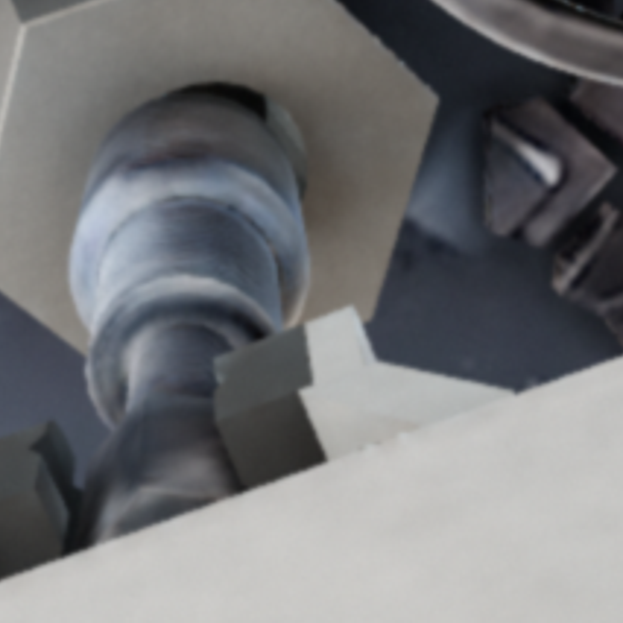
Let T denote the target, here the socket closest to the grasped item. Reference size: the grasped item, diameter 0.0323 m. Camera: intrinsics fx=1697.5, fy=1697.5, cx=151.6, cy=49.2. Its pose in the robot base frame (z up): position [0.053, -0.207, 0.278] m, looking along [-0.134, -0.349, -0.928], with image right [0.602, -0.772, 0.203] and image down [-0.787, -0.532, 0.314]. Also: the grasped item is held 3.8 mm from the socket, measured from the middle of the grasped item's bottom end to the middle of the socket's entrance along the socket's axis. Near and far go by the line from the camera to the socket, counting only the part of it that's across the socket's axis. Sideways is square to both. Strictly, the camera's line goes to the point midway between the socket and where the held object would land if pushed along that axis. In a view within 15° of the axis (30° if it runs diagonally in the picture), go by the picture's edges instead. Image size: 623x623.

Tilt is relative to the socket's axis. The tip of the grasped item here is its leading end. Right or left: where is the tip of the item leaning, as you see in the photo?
right

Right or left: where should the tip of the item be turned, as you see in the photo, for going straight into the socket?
left

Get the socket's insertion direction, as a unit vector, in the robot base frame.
[0.00, 0.00, -1.00]

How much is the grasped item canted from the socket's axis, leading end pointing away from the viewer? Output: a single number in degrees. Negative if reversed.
11

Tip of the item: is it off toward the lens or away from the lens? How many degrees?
Away from the lens, 11°

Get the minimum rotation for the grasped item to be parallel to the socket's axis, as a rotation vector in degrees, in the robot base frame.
[14, 4, 0]

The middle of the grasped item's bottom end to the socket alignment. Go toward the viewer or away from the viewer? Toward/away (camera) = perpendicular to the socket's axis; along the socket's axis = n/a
Away

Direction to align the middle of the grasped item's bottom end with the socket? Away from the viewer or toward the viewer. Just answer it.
Away

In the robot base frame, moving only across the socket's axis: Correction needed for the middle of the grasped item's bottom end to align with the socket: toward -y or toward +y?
-y

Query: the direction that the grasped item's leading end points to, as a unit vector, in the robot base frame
[0.08, -0.24, -0.97]

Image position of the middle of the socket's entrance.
(206, 181)

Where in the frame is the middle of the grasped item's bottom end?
(191, 191)

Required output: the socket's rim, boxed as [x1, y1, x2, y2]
[103, 81, 307, 277]

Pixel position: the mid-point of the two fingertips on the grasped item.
(164, 443)

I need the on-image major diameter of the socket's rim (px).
211

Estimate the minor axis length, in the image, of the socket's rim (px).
188

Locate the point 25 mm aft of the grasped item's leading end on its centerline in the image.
(189, 248)

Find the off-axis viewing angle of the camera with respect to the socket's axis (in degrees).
27

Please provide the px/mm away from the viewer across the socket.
5.7

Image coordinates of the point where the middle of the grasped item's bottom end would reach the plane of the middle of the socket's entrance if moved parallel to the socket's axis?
(185, 182)

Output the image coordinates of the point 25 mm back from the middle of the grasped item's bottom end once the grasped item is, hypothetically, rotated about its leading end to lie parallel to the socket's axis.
(230, 261)
